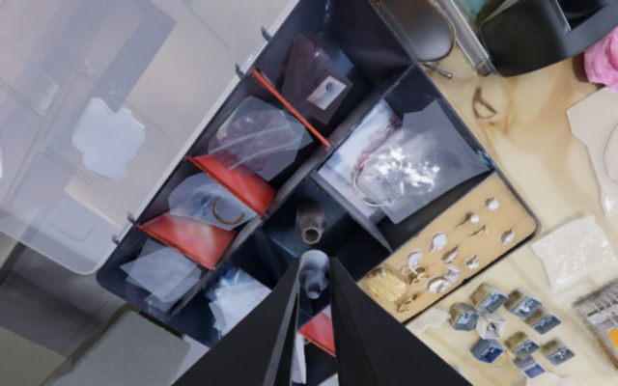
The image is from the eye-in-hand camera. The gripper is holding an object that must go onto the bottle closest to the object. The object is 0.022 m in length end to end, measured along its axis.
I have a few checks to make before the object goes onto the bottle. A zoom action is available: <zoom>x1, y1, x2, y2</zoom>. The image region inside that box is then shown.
<zoom>280, 200, 390, 310</zoom>
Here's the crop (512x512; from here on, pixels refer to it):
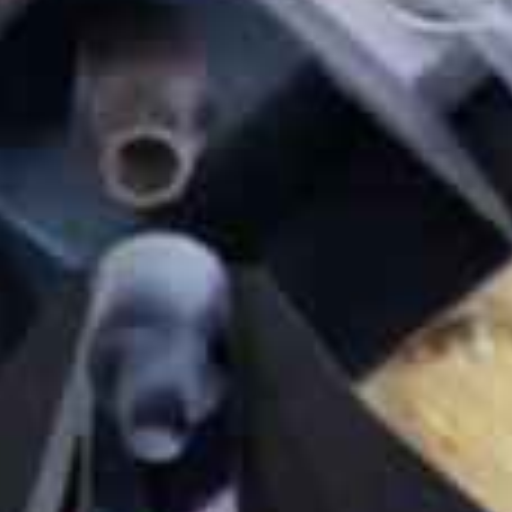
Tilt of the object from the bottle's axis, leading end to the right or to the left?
right
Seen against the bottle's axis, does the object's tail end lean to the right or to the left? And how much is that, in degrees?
4 deg left
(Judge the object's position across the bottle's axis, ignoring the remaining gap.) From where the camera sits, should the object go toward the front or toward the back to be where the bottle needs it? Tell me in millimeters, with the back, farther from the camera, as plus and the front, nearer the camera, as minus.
-4 mm
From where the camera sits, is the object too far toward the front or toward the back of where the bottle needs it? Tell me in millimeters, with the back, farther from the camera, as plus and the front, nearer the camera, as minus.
+4 mm
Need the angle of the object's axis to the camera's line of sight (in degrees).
37
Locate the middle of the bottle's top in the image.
[146, 166]
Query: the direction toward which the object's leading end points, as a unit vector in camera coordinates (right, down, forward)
[0.05, -0.31, 0.95]
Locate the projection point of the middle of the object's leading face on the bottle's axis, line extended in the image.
[150, 265]
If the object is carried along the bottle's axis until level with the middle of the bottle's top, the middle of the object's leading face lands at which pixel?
[156, 190]
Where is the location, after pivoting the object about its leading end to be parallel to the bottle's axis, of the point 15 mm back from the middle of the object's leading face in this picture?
[168, 389]
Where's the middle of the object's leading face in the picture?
[162, 293]
